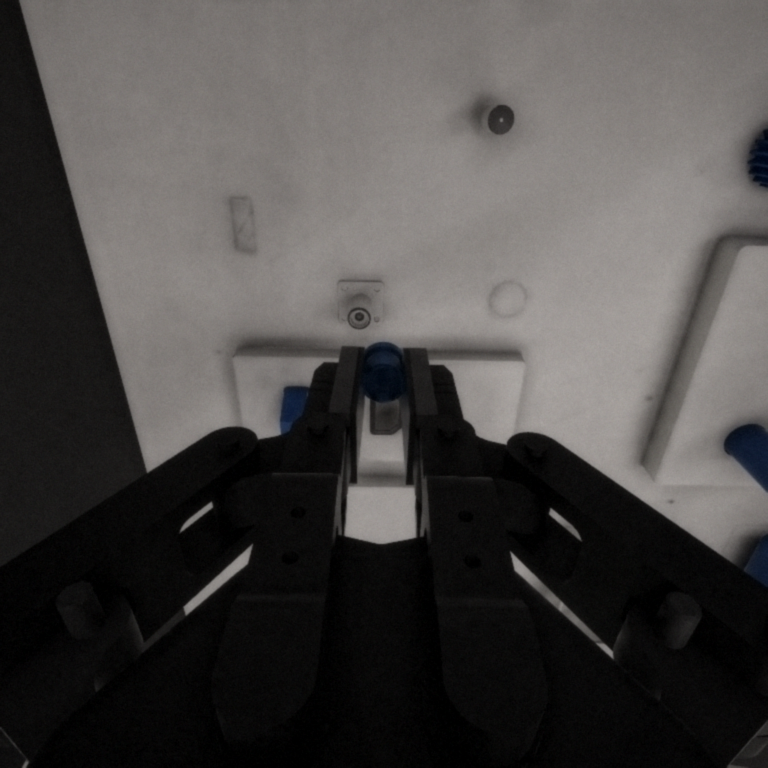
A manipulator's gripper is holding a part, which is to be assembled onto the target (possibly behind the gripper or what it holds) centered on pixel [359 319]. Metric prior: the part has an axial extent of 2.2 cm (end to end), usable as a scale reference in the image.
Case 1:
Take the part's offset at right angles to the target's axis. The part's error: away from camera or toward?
Away from the camera.
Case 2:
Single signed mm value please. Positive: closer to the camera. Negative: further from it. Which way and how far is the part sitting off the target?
-4
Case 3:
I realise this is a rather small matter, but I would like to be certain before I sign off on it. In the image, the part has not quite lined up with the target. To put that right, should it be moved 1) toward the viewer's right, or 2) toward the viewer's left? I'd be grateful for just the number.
2
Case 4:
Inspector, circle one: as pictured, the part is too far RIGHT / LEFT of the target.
Right
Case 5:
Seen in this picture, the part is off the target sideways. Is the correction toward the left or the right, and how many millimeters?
Toward the left, 9 mm
